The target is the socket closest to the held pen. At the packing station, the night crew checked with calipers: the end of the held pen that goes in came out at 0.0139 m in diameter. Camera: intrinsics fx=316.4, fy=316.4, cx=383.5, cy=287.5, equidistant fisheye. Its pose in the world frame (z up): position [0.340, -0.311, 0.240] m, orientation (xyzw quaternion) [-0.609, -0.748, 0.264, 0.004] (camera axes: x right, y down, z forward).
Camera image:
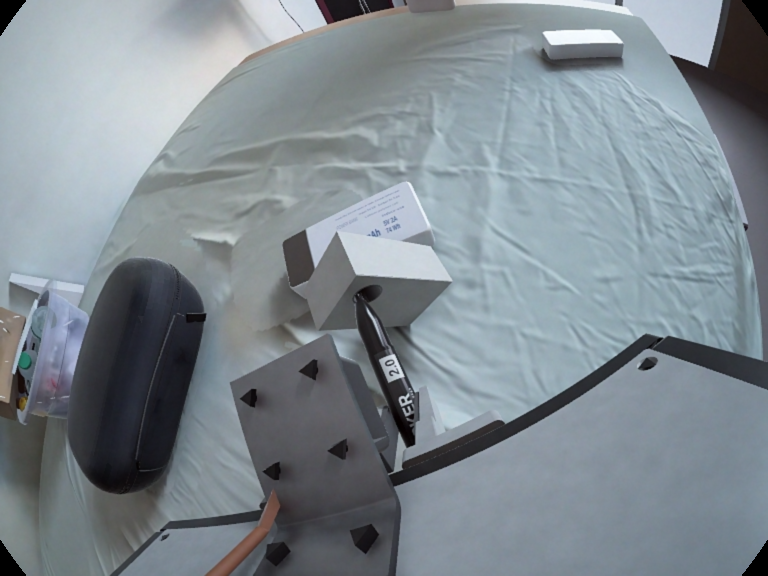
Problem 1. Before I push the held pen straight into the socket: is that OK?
No. Tilt the held pen's back end 3.4° towards the camera, pivoting on its leading end. Shift the held pen 5.7 mm right and 12.0 mm away from the camera. Then slide it straight in.
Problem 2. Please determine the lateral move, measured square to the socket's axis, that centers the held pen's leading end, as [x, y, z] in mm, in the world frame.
[-2.1, 2.5, -12.9]
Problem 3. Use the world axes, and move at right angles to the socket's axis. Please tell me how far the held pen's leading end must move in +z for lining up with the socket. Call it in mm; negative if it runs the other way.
-12.9
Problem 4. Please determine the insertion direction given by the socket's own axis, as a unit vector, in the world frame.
[-0.77, -0.64, 0.00]
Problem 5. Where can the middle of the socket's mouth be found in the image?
(367, 294)
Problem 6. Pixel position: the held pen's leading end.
(356, 293)
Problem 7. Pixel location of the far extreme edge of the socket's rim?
(370, 301)
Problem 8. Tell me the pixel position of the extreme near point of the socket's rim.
(364, 287)
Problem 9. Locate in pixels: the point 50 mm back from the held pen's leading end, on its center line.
(390, 373)
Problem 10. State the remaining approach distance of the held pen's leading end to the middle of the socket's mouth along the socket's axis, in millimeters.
3.0 mm
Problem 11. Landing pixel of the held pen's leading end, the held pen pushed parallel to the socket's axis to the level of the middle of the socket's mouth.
(354, 289)
